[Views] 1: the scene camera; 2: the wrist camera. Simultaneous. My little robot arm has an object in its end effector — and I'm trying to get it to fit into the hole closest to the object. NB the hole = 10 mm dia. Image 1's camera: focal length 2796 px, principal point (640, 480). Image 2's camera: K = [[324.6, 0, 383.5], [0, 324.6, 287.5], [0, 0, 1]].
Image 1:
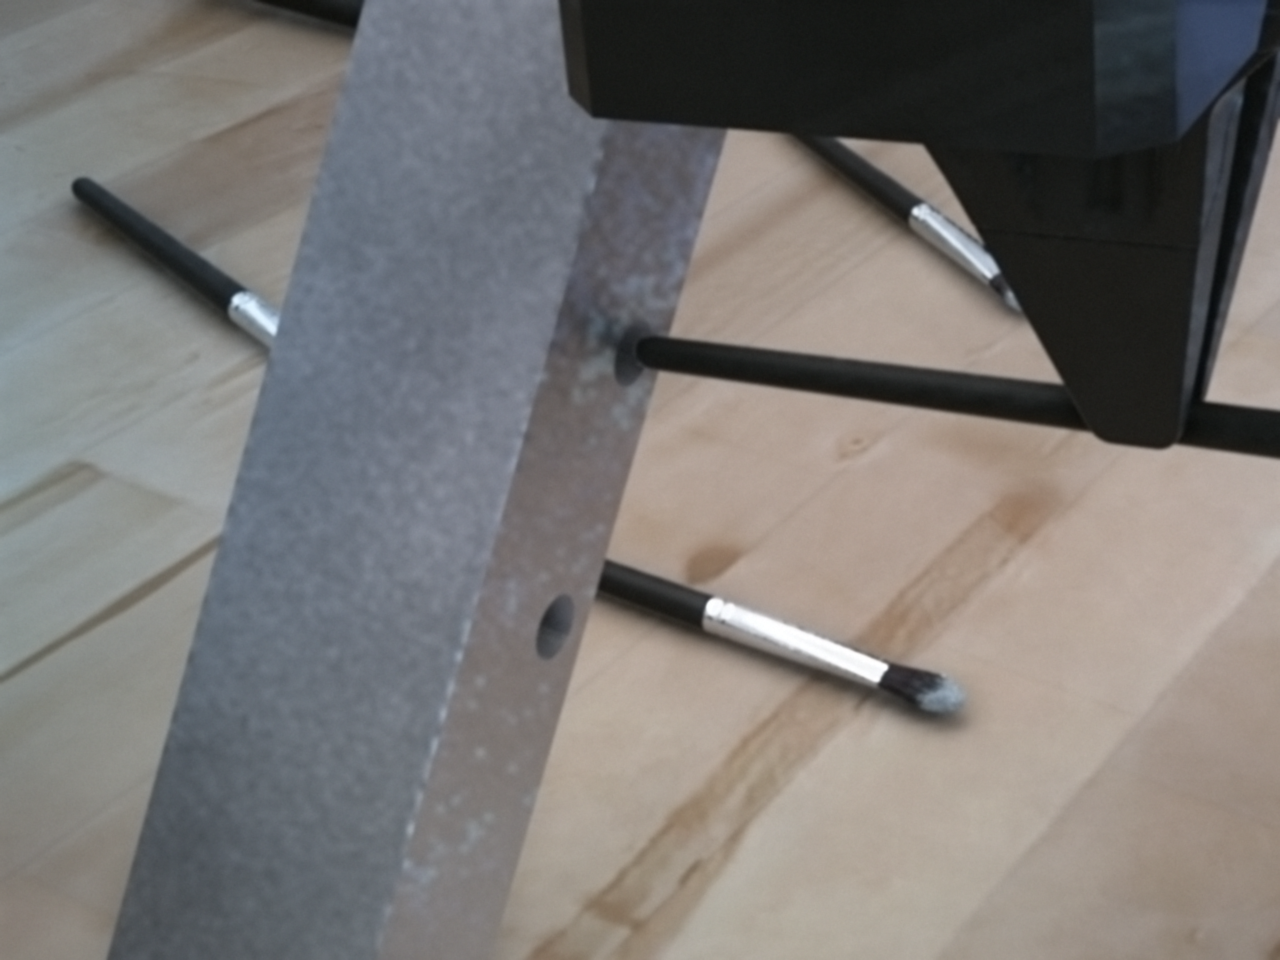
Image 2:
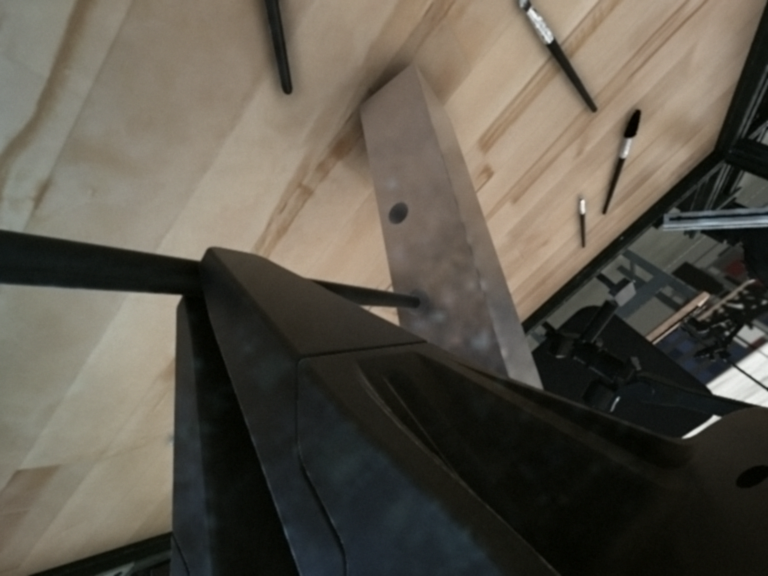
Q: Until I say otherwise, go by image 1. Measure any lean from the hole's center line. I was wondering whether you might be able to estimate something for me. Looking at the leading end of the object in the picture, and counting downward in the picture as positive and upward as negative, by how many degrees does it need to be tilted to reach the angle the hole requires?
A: -9.5°
